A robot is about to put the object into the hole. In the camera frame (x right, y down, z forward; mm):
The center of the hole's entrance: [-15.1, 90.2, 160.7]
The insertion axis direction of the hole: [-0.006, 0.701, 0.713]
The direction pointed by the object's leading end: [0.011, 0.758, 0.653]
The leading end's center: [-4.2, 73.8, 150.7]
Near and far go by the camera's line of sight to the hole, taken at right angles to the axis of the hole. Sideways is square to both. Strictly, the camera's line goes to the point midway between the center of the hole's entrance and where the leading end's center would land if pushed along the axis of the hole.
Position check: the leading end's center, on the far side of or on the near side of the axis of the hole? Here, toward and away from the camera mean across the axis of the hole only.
Far side
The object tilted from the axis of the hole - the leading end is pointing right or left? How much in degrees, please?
0°
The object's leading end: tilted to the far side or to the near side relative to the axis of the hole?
Near side
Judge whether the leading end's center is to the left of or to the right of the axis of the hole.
Right
